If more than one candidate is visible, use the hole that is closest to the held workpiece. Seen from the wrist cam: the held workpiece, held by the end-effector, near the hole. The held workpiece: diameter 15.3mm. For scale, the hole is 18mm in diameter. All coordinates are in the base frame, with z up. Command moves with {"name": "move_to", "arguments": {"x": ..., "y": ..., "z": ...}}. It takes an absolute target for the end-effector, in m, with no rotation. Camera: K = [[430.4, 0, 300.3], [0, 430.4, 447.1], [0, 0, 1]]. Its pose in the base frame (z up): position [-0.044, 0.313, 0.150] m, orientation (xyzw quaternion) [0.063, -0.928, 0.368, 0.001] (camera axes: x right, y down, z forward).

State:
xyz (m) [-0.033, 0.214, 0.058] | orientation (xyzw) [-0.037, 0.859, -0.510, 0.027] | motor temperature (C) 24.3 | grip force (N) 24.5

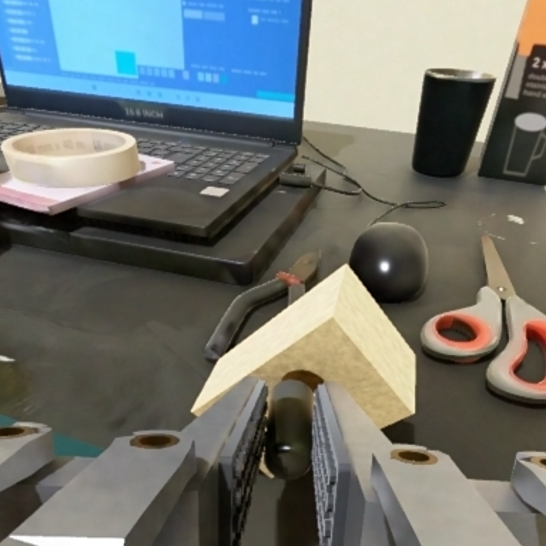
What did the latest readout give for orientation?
[-0.037, 0.859, -0.510, 0.027]

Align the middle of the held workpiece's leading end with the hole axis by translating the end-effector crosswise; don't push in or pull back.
{"name": "move_to", "arguments": {"x": -0.036, "y": 0.214, "z": 0.057}}
